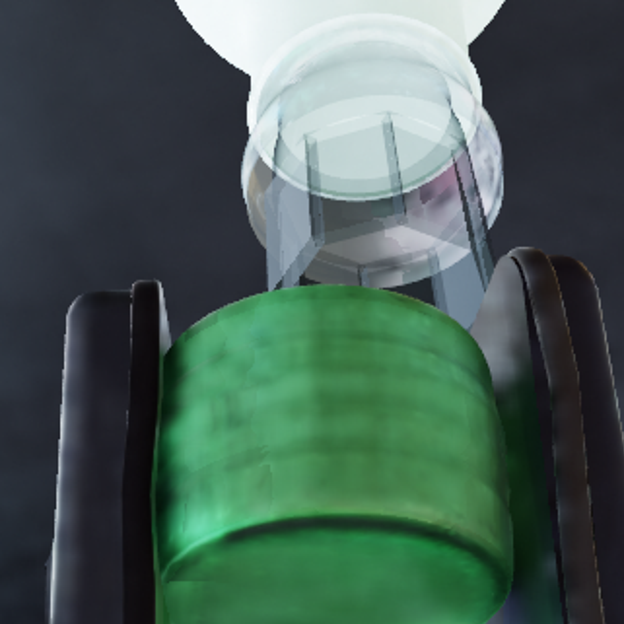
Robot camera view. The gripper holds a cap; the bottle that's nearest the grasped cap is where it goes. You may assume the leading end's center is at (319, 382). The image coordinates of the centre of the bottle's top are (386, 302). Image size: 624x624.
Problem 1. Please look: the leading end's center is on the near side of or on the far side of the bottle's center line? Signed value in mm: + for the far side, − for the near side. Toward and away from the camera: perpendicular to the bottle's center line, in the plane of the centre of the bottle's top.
-10
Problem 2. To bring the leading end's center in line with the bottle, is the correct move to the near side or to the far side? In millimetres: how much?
10 mm to the far side
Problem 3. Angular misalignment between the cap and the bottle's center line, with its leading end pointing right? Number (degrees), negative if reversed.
1
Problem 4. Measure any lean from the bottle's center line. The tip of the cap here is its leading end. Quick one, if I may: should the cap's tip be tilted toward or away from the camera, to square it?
Away
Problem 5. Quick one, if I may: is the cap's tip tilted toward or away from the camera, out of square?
Toward
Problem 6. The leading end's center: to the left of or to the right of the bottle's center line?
left
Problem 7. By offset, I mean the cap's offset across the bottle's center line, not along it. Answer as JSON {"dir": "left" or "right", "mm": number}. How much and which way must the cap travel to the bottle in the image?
{"dir": "right", "mm": 6}
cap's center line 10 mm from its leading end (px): (326, 500)
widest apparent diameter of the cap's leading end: 335 px
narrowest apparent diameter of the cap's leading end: 194 px
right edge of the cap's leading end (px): (492, 369)
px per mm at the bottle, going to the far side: 7.7
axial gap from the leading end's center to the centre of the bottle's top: 17 mm
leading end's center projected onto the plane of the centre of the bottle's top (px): (308, 231)
